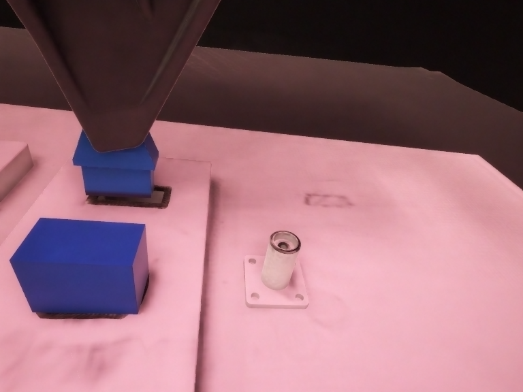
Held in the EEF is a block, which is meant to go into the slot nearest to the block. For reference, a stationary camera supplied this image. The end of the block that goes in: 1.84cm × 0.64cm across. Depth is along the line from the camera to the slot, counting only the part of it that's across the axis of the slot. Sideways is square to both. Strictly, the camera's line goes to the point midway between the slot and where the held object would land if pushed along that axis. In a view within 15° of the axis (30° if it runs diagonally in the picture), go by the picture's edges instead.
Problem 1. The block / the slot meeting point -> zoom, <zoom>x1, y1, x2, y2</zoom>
<zoom>50, 100, 230, 280</zoom>
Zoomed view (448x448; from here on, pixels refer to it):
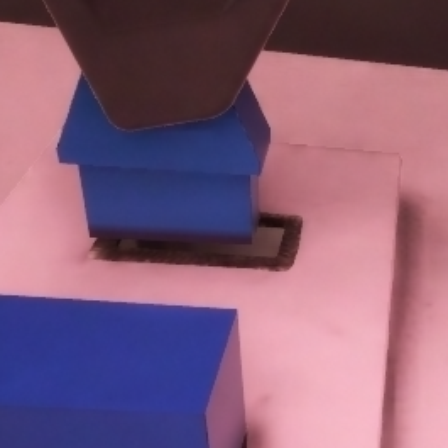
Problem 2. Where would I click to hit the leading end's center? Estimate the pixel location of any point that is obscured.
(178, 227)
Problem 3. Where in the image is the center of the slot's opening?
(203, 234)
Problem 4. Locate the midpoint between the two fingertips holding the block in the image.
(189, 98)
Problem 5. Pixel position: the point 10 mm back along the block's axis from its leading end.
(171, 154)
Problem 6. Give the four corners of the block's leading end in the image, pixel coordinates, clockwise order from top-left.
(105, 210), (259, 218), (252, 244), (89, 237)
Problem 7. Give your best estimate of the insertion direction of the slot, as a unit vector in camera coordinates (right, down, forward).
[-0.16, 0.80, 0.58]
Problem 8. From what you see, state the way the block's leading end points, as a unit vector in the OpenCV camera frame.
[-0.15, 0.85, 0.51]
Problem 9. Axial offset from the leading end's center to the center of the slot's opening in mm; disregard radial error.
2 mm
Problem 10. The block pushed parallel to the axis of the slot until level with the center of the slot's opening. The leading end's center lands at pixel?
(180, 243)
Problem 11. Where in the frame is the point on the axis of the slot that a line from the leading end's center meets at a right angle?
(202, 219)
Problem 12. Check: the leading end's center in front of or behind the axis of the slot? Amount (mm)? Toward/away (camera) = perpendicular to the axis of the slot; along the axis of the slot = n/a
in front, 1 mm
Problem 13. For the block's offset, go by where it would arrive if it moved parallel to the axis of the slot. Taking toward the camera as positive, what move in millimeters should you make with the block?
-1 mm
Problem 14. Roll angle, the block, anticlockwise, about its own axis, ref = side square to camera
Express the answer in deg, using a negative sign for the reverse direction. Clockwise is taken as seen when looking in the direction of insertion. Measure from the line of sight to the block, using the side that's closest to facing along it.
-14
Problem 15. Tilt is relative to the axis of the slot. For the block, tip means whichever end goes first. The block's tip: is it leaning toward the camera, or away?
toward
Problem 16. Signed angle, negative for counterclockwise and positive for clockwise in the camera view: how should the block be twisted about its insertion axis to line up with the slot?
3°
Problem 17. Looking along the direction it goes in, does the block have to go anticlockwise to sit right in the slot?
No
